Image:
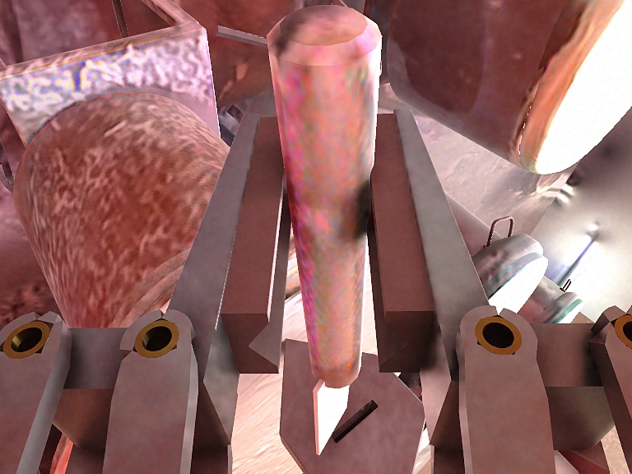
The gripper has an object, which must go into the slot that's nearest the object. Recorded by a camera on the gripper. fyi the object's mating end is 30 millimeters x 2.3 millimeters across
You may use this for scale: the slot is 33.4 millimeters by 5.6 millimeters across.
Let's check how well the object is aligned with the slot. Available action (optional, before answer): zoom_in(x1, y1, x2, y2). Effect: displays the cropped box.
zoom_in(250, 284, 440, 474)
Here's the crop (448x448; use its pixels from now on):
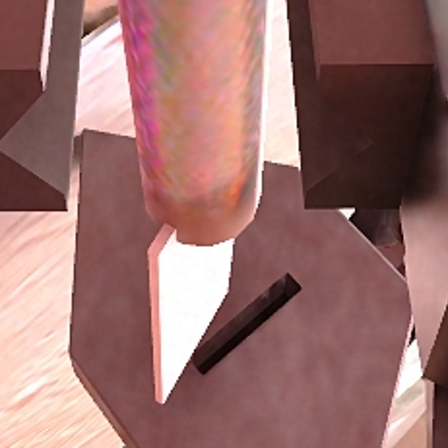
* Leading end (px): [192, 343]
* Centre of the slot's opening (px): [246, 322]
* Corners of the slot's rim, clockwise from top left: [187, 357], [287, 271], [302, 288], [202, 376]
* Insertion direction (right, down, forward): [0.03, 0.64, 0.77]
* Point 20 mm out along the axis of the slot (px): [249, 294]
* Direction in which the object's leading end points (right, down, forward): [0.03, 0.63, 0.78]
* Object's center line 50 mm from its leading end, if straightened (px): [191, 264]
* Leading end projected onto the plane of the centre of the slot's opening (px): [192, 361]
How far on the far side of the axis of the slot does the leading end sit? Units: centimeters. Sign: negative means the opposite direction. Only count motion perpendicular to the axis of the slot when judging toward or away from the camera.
-1.0
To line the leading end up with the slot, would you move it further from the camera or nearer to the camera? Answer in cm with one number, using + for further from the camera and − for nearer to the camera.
1.0
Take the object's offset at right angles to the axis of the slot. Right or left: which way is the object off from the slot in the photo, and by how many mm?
Left, 13 mm
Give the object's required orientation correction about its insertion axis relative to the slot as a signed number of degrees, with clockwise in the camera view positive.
19°
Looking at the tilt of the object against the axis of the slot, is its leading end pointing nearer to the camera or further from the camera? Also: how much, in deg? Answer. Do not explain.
Further, 1°
